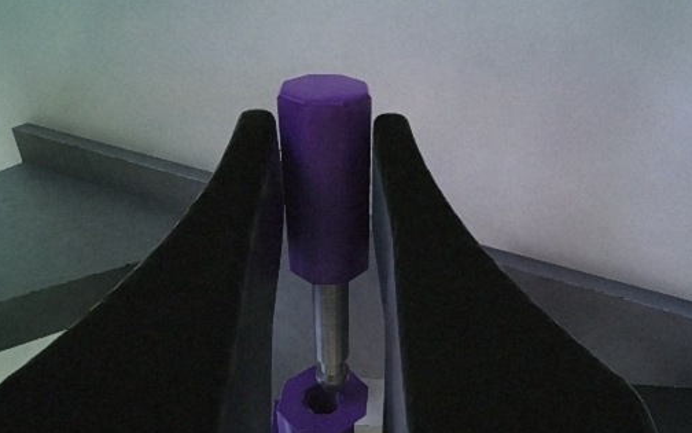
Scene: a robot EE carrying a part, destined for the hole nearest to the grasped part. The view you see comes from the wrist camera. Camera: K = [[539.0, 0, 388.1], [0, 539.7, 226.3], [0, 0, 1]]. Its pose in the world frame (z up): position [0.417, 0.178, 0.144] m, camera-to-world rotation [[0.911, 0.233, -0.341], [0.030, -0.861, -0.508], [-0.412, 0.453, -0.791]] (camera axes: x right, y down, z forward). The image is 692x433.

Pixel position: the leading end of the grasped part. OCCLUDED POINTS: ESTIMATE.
x=333, y=387
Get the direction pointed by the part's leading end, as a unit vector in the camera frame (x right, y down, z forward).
[-0.03, 0.85, 0.53]
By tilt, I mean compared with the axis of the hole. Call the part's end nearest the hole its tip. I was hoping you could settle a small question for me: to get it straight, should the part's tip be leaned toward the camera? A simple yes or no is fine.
Yes
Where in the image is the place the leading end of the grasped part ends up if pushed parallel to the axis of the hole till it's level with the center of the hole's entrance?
x=333, y=397
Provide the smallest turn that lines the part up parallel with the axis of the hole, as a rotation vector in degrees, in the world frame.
[-2, 0, 1]
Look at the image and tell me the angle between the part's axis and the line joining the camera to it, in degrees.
41.6
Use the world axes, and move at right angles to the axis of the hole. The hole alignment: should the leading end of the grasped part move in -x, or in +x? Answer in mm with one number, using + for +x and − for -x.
-1.8
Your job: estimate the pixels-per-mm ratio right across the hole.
4.0
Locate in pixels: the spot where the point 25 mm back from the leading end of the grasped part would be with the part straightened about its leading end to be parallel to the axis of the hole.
x=331, y=306
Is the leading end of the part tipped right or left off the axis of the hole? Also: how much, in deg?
0.4° right
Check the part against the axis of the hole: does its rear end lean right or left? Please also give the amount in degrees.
0.4° left
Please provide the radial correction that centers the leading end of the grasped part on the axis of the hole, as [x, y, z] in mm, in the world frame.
[-1.8, 0.0, 1.3]
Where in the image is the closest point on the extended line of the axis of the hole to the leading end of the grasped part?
x=324, y=388
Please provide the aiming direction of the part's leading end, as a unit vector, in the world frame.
[-0.01, -1.00, -0.02]
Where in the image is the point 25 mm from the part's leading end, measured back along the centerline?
x=330, y=309
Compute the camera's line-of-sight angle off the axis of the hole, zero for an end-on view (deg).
42.8
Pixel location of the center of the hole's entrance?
x=324, y=398
